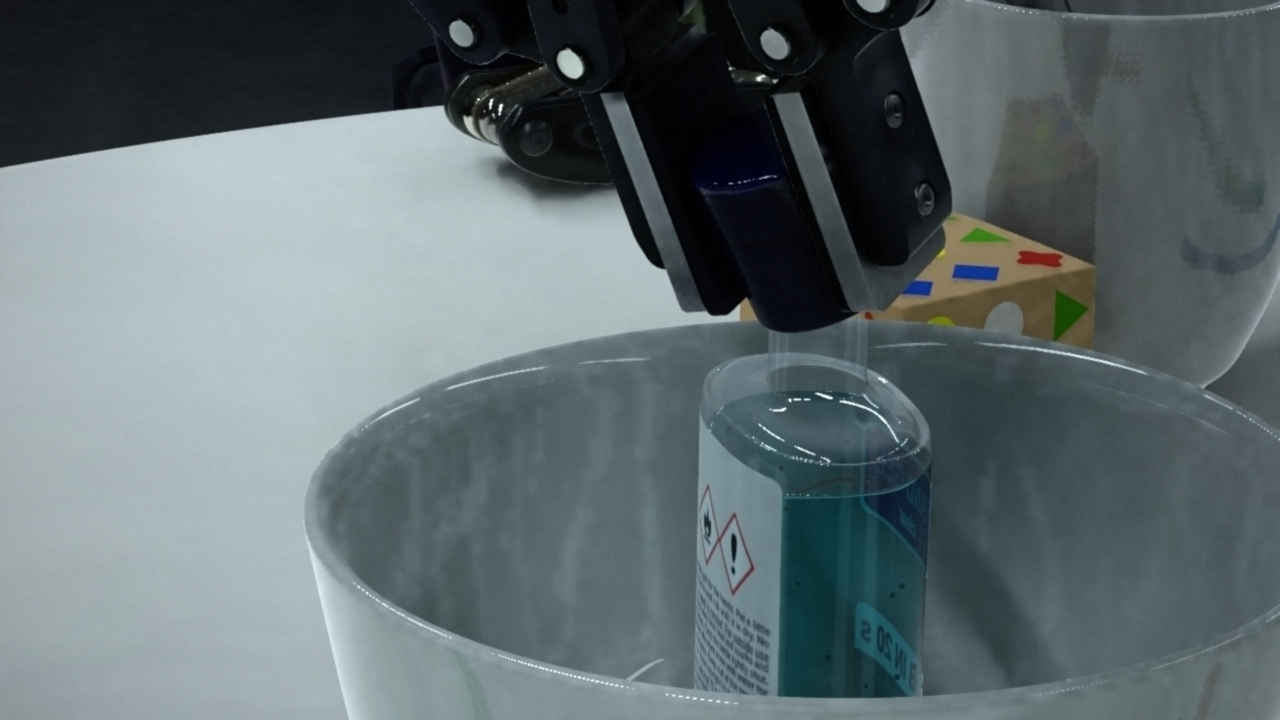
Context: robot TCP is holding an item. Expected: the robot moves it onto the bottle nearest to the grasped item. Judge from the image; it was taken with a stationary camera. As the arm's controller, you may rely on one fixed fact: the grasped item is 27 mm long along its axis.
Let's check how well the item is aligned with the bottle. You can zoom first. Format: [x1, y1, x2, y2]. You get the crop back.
[620, 0, 1040, 420]
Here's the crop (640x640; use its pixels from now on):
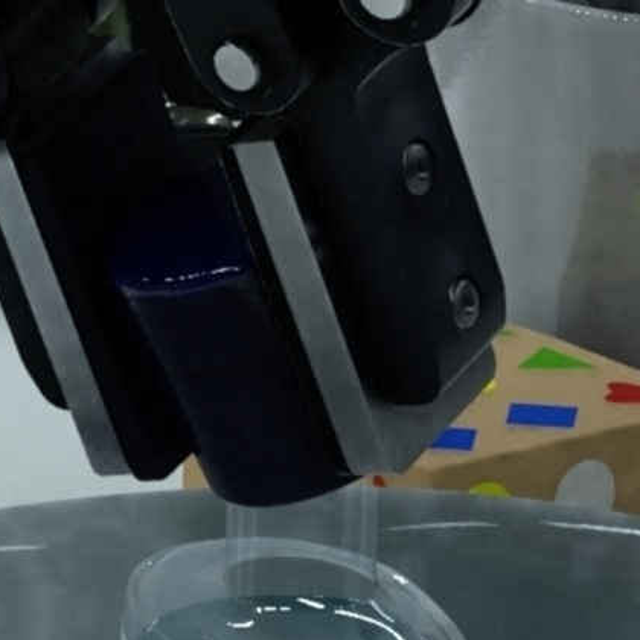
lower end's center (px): (319, 437)
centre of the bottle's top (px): (298, 579)
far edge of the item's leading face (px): (312, 381)
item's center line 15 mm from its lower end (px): (263, 312)
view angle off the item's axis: 62.6°
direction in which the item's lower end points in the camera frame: [0.39, 0.80, 0.46]
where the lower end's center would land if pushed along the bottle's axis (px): (315, 574)

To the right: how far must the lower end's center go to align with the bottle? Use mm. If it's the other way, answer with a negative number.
-2

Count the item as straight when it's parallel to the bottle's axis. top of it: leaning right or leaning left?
left

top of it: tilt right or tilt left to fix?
right

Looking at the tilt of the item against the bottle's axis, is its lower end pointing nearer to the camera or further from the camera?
further

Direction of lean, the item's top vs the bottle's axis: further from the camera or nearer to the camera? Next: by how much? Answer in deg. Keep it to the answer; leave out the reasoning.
11.5° nearer

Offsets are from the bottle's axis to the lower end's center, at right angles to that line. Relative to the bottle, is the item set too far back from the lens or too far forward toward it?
Too far back from the lens, 2 mm.
